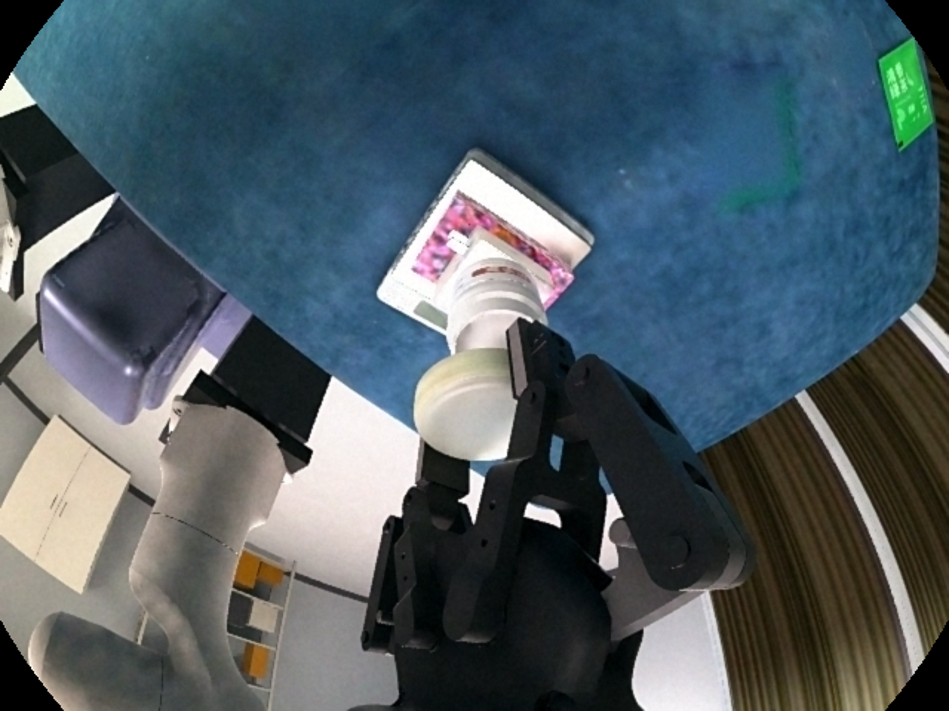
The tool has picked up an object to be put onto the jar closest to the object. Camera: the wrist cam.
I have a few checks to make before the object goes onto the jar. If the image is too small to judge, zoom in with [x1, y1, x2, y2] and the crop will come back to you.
[350, 240, 580, 470]
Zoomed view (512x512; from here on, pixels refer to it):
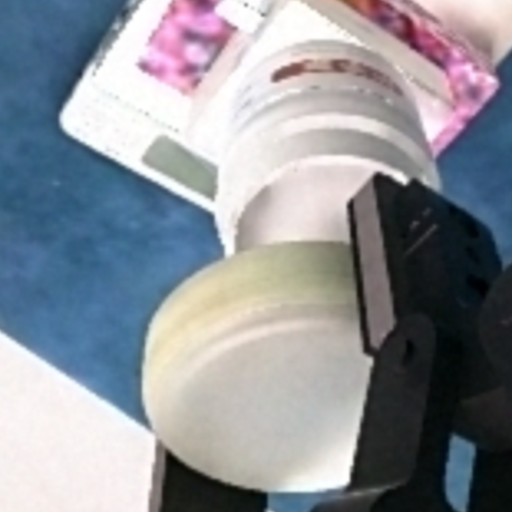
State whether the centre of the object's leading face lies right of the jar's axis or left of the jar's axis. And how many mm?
7.1 mm left
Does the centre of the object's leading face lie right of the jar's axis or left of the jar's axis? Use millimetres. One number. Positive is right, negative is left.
-7.1
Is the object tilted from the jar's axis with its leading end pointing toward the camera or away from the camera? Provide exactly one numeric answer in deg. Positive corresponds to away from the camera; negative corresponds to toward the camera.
-3
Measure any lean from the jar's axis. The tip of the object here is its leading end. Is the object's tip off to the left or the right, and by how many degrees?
The left, 3°
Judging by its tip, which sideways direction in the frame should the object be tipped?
Right
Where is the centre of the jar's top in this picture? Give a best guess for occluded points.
x=332, y=245
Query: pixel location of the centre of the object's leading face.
x=300, y=354
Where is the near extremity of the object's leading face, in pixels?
x=292, y=239
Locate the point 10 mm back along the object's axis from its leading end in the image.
x=304, y=399
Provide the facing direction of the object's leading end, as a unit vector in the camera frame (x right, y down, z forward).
[-0.06, -0.68, 0.74]
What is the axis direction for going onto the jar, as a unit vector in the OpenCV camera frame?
[0.00, -0.65, 0.76]
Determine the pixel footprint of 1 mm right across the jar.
4.9
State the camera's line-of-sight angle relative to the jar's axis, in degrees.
39
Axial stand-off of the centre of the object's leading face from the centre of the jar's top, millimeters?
29.6 mm
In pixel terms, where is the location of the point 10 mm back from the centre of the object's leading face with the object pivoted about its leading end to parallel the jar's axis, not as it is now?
x=301, y=397
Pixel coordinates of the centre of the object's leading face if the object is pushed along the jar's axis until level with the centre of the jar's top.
x=297, y=249
